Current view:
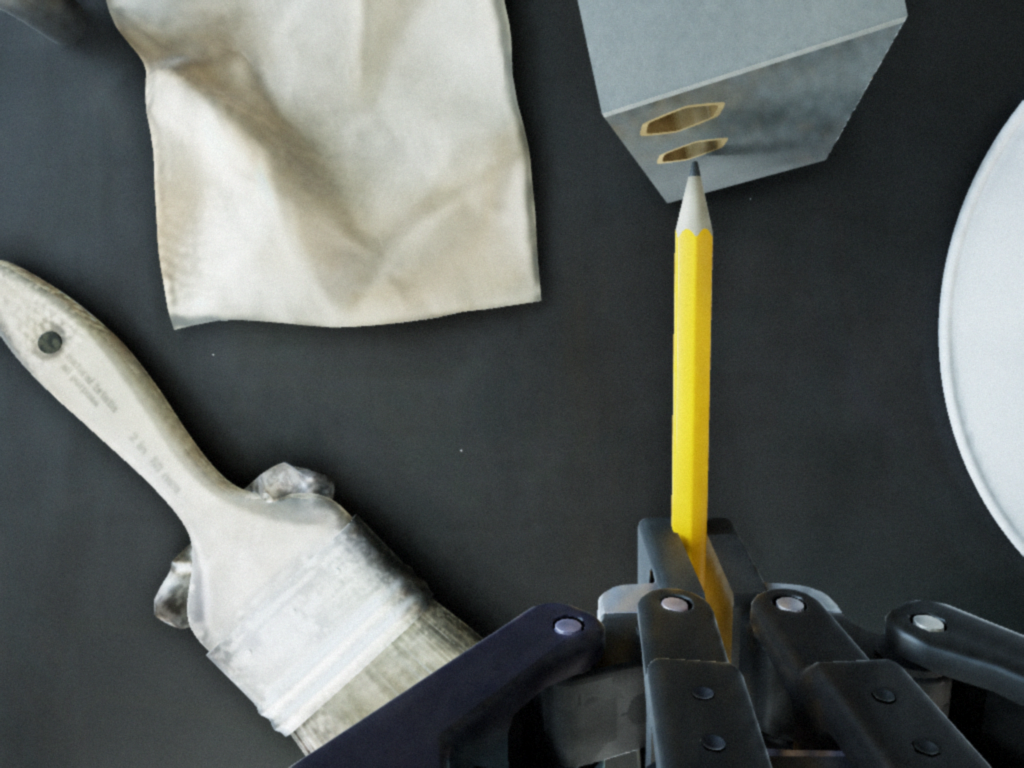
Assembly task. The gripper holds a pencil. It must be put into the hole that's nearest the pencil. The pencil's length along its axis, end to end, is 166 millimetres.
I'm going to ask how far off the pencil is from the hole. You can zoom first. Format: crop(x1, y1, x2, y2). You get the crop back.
crop(590, 120, 780, 310)
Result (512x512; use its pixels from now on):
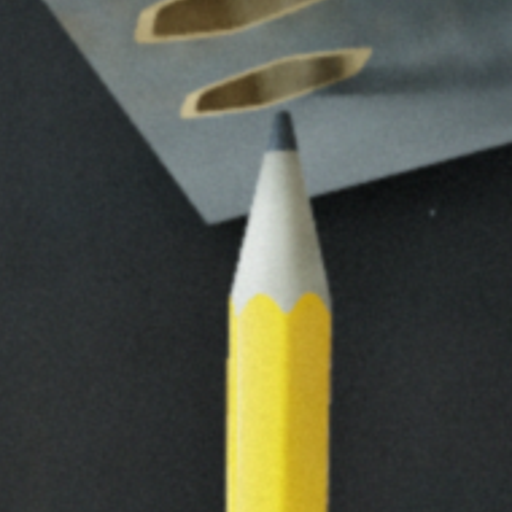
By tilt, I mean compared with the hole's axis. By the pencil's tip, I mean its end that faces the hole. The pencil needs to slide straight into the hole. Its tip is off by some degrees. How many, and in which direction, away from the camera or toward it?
3.0 degrees, toward the camera.
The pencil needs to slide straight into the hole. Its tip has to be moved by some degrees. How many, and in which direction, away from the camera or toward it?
3.0 degrees, away from the camera.
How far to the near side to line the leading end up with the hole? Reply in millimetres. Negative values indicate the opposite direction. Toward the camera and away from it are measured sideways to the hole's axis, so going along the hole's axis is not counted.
0
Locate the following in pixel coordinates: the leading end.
[282, 111]
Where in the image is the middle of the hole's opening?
[273, 83]
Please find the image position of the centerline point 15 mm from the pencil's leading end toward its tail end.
[279, 317]
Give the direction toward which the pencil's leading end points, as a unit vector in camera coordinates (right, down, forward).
[-0.02, -0.99, -0.15]
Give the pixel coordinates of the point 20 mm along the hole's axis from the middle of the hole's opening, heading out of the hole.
[329, 348]
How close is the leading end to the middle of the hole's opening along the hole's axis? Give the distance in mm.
2 mm
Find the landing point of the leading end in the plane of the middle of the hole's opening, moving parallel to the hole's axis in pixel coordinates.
[276, 82]
